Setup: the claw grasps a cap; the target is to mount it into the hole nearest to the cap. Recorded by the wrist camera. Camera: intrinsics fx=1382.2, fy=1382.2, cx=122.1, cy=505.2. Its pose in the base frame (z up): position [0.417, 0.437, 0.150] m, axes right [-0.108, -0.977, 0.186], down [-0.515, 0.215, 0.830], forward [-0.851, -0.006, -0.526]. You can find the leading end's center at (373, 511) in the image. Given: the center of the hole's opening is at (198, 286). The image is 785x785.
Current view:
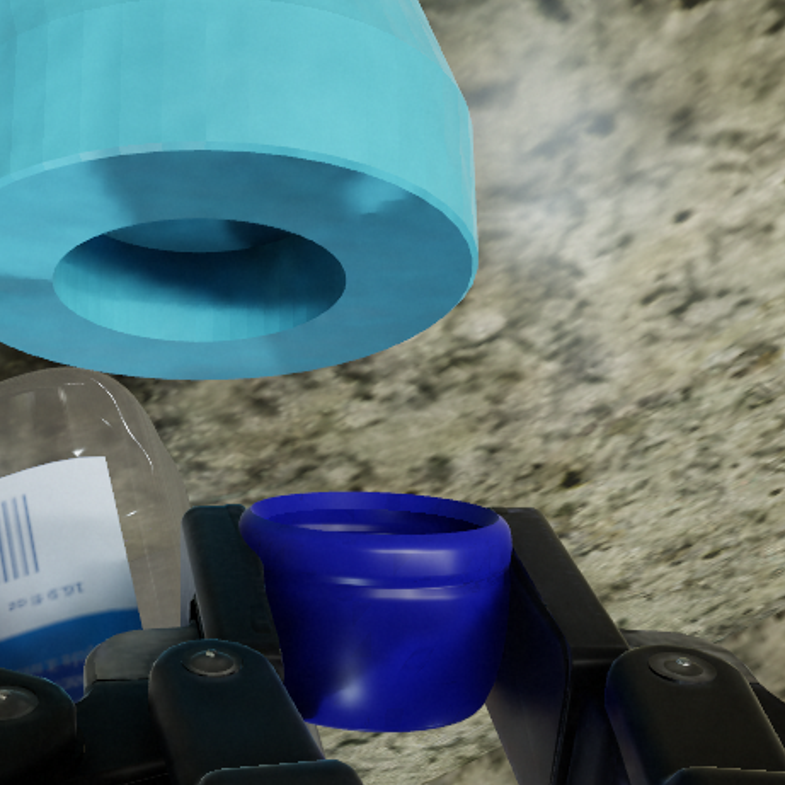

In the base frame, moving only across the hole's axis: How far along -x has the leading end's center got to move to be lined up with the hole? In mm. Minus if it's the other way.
+5.2
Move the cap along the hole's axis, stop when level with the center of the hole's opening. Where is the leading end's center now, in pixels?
(367, 263)
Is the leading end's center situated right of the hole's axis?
yes
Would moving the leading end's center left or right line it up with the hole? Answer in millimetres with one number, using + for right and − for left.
-20.6
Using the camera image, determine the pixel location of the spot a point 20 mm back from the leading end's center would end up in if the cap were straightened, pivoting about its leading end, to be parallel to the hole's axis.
(377, 686)
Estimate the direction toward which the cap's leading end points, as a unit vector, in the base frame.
[0.65, -0.22, -0.73]
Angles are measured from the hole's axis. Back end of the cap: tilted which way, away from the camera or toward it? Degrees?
Away from the camera, 25°
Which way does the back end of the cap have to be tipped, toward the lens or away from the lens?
Toward the lens
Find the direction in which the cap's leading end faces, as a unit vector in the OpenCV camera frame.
[0.01, -0.99, -0.17]
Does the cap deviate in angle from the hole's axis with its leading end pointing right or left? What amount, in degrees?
right, 2°
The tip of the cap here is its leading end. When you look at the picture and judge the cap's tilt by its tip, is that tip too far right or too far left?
The tip is too far right.
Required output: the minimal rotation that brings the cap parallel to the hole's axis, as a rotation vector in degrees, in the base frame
[2, 24, -6]
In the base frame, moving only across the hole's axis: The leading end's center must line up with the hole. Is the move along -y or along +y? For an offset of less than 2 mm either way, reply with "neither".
+y
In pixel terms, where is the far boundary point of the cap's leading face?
(366, 490)
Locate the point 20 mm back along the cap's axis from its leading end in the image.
(366, 680)
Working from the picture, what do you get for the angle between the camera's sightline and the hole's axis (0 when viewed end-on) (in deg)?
66°
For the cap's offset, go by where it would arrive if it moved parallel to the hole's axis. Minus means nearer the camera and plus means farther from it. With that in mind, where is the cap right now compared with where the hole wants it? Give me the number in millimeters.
-5.6 mm
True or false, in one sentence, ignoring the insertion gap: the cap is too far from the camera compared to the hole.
False, it is not too far from the camera.
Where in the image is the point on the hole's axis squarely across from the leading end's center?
(195, 523)
